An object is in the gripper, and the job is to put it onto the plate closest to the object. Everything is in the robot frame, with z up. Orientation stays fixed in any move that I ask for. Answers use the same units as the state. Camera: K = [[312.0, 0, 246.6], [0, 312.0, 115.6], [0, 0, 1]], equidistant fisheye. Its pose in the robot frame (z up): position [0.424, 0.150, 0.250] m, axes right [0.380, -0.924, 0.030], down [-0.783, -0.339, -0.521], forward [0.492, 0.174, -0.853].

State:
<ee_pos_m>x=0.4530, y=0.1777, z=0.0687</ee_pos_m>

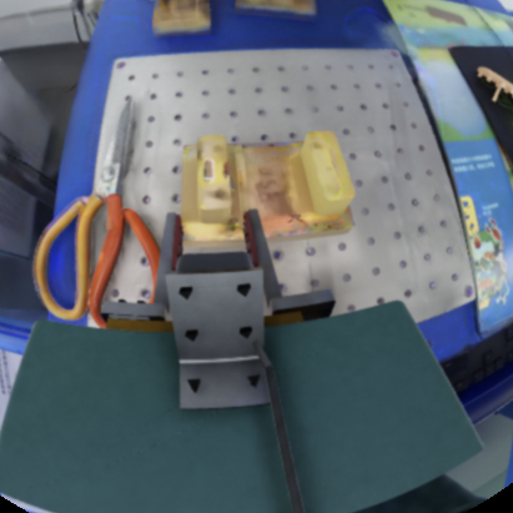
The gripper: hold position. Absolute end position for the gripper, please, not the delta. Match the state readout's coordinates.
x=0.4530, y=0.1777, z=0.0687
